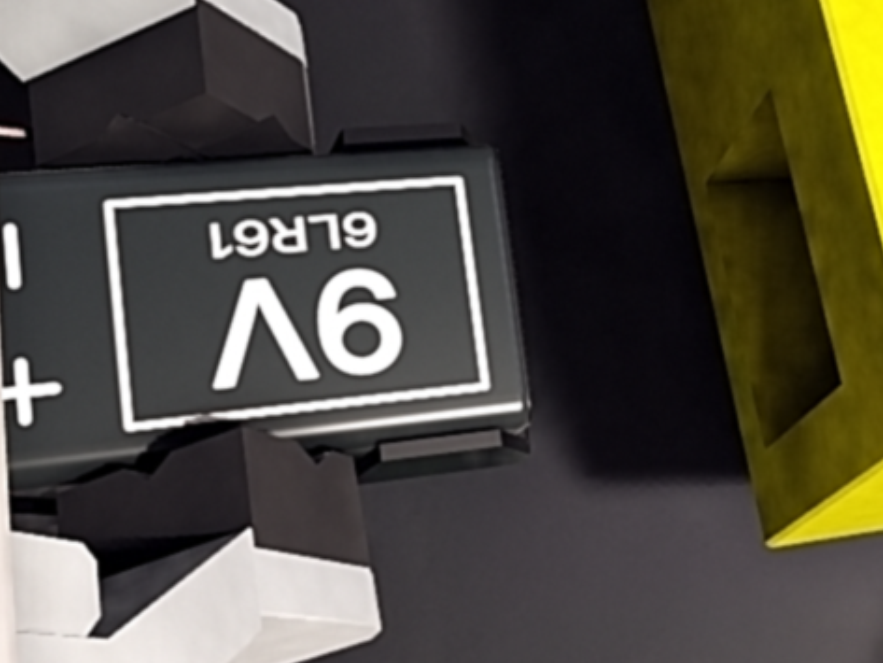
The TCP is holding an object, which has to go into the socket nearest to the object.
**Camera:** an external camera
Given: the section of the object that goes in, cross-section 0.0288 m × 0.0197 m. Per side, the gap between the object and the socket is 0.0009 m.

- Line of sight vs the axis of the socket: 67 degrees
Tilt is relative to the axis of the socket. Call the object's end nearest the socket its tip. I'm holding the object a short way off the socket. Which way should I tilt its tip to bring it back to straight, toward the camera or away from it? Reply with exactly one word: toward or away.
away
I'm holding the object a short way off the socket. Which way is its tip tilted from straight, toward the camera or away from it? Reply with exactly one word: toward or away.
toward
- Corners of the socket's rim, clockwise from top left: (770, 88), (841, 384), (765, 450), (705, 182)
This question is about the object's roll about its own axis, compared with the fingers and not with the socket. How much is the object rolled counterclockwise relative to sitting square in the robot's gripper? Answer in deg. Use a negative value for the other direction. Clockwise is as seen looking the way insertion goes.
-11
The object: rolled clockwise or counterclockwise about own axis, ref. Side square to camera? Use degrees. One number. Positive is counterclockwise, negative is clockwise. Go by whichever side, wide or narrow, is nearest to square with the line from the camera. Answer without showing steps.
11
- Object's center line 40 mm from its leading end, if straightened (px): (42, 341)
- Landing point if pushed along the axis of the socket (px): (769, 278)
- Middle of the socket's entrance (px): (767, 274)
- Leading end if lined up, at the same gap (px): (512, 296)
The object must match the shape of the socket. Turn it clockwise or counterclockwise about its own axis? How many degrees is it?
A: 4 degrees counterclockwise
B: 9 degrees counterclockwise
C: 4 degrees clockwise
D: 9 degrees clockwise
B
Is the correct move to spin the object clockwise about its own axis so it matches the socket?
No
